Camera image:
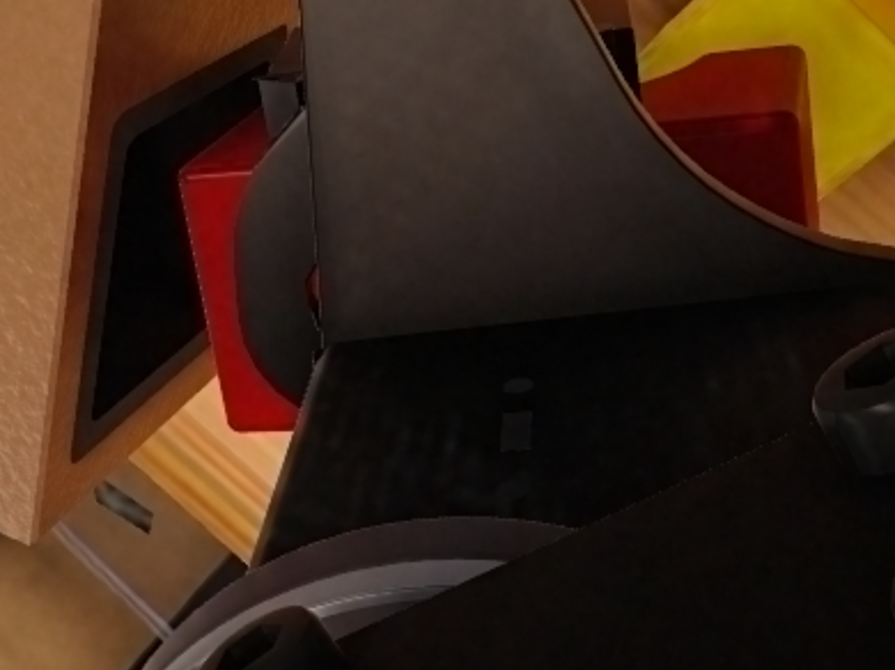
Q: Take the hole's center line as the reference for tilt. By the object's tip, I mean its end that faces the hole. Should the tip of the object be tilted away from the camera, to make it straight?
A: No
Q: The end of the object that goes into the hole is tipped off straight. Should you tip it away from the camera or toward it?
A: toward
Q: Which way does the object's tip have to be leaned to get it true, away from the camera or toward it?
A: Toward
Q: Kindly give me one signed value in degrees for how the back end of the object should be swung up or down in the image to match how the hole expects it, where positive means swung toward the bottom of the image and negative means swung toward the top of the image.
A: +22°
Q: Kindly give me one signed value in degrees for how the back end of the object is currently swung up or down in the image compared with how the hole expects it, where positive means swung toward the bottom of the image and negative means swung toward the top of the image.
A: -22°
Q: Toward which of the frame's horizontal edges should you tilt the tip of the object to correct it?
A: Toward the top edge
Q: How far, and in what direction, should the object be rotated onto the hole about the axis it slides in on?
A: 2 degrees counterclockwise
